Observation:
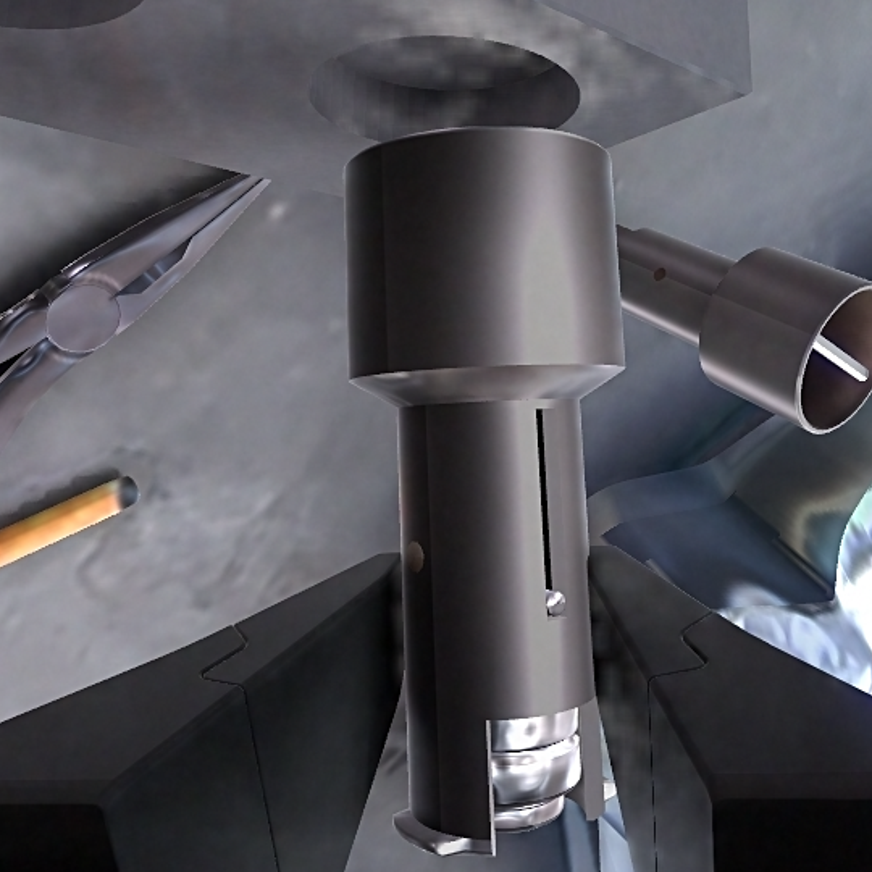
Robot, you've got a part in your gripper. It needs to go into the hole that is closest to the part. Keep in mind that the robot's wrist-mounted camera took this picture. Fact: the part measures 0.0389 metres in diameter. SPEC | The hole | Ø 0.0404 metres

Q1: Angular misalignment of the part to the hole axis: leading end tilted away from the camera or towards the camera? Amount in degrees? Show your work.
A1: If it were straight, the part would be seen about 70° from end-on
It's seen about 74° from end-on
Its rear end leans 74 - 70 = 4° away from the camera, so its leading end points towards the camera
=> 4 degrees towards
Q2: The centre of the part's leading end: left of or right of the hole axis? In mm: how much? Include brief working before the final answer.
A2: Leading end at [476, 167], hole at [444, 100]
Gap along the axis ≈ 10.5 mm
Pushed straight in, it lands at [477, 101]
Its miss has a component of 33.6 px right
Scale that way ≈ 6.69 px/mm
Offset = 33.6 / 6.69 = 5.0 mm
=> 5.0 mm right
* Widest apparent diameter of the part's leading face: 267 px
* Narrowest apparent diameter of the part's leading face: 75 px
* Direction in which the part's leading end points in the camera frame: [-0.05, -0.99, 0.16]
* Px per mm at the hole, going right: 6.7
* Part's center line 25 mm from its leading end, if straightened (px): [474, 335]
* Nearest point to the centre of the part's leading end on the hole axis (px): [442, 167]
